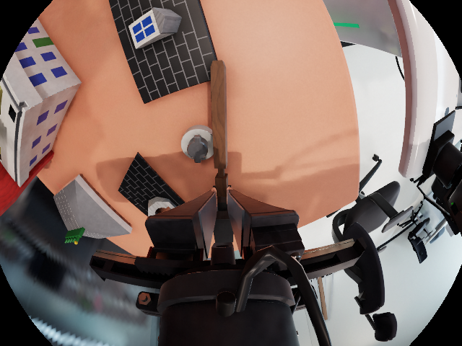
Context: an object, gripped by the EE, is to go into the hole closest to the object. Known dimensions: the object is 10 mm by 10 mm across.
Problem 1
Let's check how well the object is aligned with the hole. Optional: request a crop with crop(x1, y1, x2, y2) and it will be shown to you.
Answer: crop(170, 140, 270, 240)
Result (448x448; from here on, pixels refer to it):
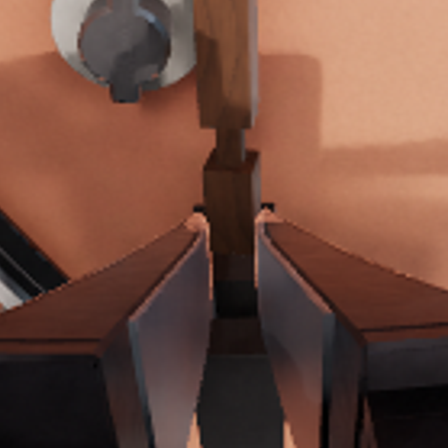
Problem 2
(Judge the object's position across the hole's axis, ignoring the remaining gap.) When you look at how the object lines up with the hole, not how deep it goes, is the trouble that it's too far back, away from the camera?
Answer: Yes
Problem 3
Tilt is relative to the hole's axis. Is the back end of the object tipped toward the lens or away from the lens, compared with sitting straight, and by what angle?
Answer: Away from the lens, 10°
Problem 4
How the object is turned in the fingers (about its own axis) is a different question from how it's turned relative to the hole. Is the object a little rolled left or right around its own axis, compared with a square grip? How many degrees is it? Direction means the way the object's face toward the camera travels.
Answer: Left, 11°
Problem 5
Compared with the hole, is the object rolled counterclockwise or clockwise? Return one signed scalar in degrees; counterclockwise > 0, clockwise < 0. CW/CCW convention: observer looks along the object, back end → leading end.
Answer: -10
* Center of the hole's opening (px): (237, 298)
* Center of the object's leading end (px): (235, 241)
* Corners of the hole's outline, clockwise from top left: (213, 281), (261, 279), (263, 317), (213, 318)
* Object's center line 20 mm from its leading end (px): (231, 158)
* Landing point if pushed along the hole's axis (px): (237, 287)
